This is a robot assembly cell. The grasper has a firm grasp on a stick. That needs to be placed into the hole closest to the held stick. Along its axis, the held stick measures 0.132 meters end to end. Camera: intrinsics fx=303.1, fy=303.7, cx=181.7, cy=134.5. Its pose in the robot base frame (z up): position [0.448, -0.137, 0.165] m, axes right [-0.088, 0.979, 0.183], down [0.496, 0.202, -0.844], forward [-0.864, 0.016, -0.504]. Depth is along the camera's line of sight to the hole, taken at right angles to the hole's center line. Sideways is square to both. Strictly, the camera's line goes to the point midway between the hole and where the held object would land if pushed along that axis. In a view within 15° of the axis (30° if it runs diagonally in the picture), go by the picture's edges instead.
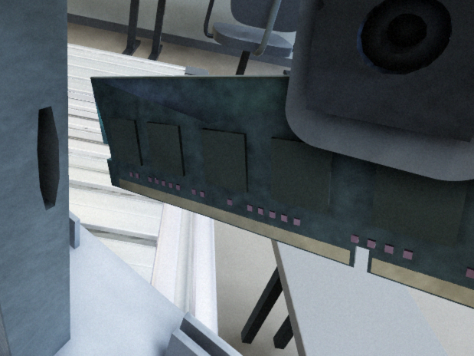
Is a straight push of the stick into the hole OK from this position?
Not yet. Tilt the stick's rear end 11° toward the bottom of the picture and 18° away from the viewer, pivoting on its leading end. Move the stick 14 mm toward the bottom of the picture. Then push it straight in.
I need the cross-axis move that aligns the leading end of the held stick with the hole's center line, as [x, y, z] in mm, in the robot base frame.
[9.5, -5.6, -9.3]
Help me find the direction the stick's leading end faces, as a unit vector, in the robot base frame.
[-0.52, -0.78, -0.35]
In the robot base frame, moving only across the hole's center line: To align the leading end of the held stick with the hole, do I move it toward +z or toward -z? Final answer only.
-z
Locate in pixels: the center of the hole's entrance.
[49, 162]
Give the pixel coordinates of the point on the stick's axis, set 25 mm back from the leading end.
[175, 146]
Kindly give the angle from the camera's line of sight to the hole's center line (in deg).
48
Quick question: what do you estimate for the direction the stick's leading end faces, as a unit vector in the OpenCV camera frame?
[-0.78, -0.12, 0.61]
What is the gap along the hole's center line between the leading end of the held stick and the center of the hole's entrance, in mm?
8
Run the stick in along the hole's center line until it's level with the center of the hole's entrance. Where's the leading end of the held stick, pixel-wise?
[83, 120]
